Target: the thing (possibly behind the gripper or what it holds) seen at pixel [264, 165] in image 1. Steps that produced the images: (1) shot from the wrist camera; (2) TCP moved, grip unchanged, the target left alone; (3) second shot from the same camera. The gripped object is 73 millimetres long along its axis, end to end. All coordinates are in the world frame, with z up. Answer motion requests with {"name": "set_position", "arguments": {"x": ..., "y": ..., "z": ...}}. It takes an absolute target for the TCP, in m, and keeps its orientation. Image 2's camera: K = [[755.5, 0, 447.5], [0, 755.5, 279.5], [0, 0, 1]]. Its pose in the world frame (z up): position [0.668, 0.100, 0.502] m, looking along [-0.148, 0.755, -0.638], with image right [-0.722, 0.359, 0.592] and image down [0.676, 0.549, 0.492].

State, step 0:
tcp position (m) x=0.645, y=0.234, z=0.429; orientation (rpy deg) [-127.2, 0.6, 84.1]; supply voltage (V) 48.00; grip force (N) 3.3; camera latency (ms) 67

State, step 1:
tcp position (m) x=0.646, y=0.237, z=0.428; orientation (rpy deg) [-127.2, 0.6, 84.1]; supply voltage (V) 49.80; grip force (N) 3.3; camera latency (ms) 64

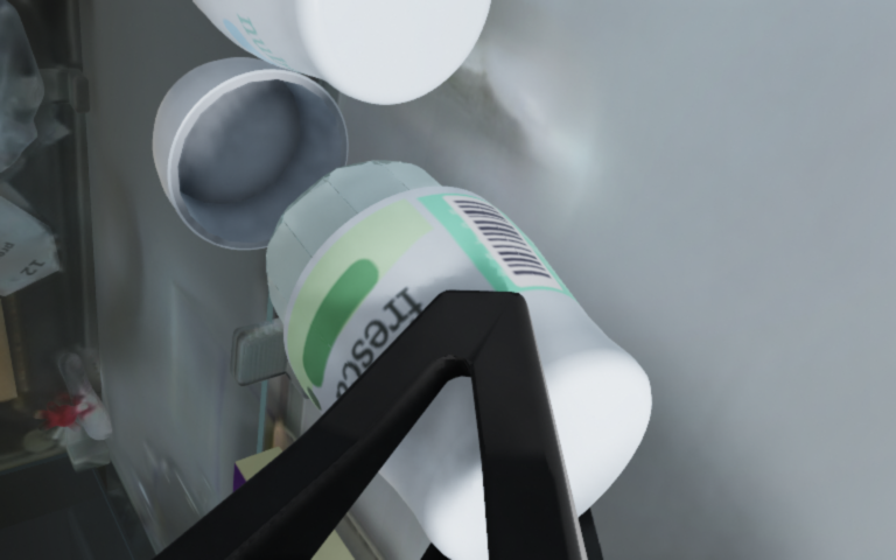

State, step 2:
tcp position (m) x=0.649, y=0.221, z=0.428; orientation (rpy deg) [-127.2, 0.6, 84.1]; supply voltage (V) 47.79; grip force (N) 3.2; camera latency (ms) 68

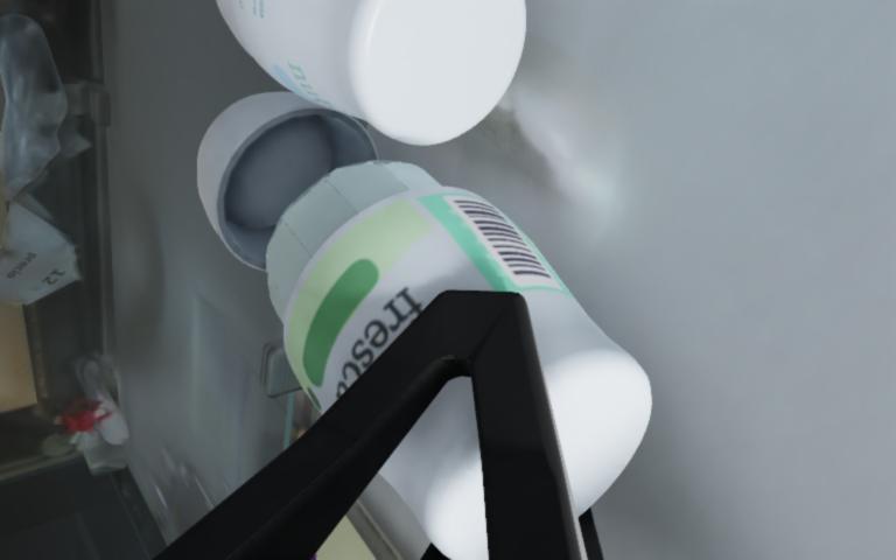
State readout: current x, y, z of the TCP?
x=0.649, y=0.221, z=0.428
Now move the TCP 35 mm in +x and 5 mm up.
{"name": "set_position", "arguments": {"x": 0.684, "y": 0.221, "z": 0.433}}
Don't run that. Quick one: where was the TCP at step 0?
x=0.645, y=0.234, z=0.429
